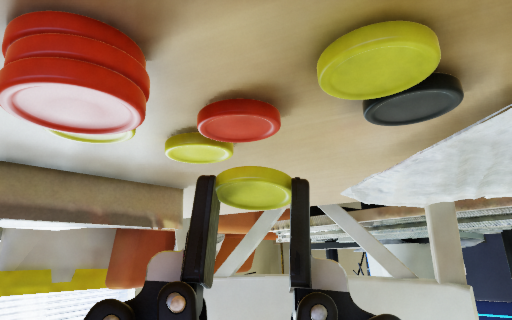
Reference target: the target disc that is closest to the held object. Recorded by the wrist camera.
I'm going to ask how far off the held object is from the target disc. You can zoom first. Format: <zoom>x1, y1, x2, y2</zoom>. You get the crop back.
<zoom>190, 80, 350, 240</zoom>
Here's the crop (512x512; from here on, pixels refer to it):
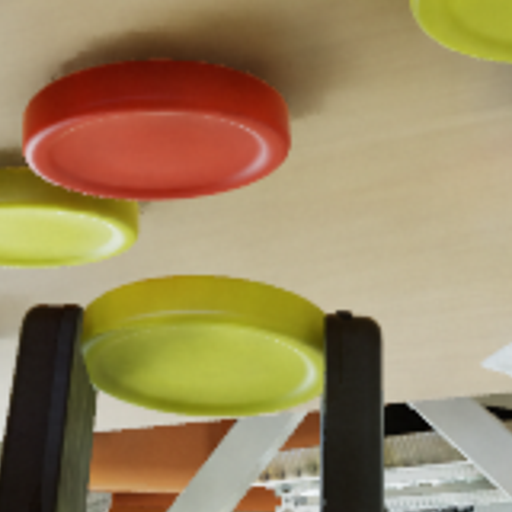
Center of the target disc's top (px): (158, 159)
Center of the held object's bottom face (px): (207, 331)
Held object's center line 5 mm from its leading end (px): (205, 369)
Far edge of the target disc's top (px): (162, 203)
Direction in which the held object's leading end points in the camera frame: [0.04, -0.88, 0.47]
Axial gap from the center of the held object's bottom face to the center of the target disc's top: 19.0 mm
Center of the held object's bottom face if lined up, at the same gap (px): (162, 315)
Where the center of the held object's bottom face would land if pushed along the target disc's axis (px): (201, 184)
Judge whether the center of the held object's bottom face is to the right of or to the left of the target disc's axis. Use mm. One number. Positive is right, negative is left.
5.3
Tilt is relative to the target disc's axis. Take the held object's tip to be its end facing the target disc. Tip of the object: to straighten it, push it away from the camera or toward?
Toward
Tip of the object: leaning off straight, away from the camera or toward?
Away
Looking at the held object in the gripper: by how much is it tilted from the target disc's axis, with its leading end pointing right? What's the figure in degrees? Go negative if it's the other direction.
5
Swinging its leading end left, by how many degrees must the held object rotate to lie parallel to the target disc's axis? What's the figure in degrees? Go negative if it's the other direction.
5
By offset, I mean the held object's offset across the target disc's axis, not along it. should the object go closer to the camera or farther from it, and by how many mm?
closer to the camera, 9.2 mm
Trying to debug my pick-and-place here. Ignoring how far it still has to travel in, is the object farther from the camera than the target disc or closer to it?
Farther
